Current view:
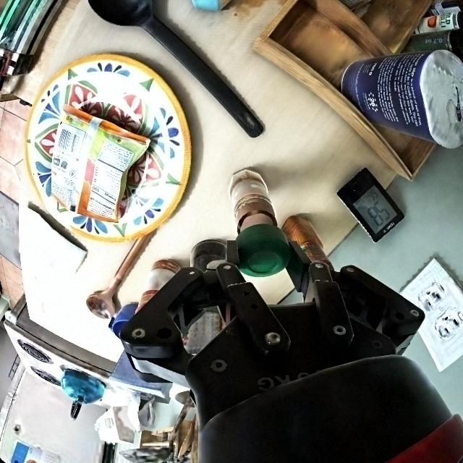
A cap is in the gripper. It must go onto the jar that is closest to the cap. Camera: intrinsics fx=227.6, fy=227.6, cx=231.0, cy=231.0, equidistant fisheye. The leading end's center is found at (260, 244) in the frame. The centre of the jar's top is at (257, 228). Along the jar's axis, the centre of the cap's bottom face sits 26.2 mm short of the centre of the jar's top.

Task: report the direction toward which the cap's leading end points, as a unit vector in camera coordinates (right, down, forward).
[-0.02, -0.65, 0.76]

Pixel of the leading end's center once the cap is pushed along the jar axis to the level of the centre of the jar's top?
(256, 226)

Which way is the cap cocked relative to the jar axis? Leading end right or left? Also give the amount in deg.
right, 3 deg

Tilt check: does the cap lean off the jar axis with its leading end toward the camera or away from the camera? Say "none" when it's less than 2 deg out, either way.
toward

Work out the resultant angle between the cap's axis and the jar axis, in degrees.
9 deg
